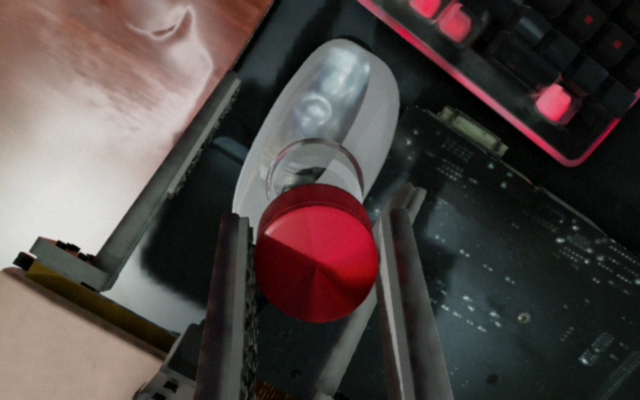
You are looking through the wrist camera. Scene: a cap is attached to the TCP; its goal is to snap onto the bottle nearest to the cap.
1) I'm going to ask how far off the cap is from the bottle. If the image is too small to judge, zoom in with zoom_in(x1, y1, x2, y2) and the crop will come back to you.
zoom_in(220, 110, 450, 340)
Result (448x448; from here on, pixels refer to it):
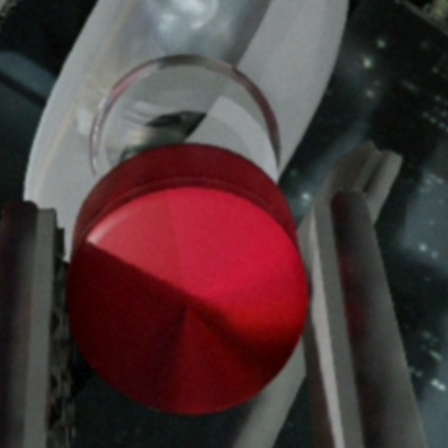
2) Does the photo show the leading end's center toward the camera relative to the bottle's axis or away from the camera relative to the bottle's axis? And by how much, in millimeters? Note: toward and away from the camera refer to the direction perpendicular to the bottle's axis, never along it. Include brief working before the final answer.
Leading end at (186, 252), bottle at (186, 179)
Gap along the axis ≈ 6.8 mm
Pushed straight on, it lands at (185, 237)
Its miss has a component of 58.3 px away from the camera
Scale that way ≈ 6.99 px/mm
Offset = 58.3 / 6.99 = 8.3 mm
=> away, 8.3 mm
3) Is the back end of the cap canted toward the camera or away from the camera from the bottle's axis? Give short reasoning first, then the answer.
Leading end at (186, 252)
10 mm back along its center line: (187, 280)
If it were straight, that would be at (186, 276)
The difference has a component of 4.0 px away from the camera
At about 7.54 px/mm, that's 4.0 / 7.54 = 0.5 mm
Its back end leans asin(0.5 / 10) = 3° that way, so its leading end points toward the camera
=> away
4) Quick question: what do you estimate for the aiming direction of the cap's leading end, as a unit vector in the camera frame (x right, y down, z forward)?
[-0.02, -0.30, 0.95]
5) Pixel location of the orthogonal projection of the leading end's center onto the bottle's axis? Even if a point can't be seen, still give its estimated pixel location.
(186, 191)
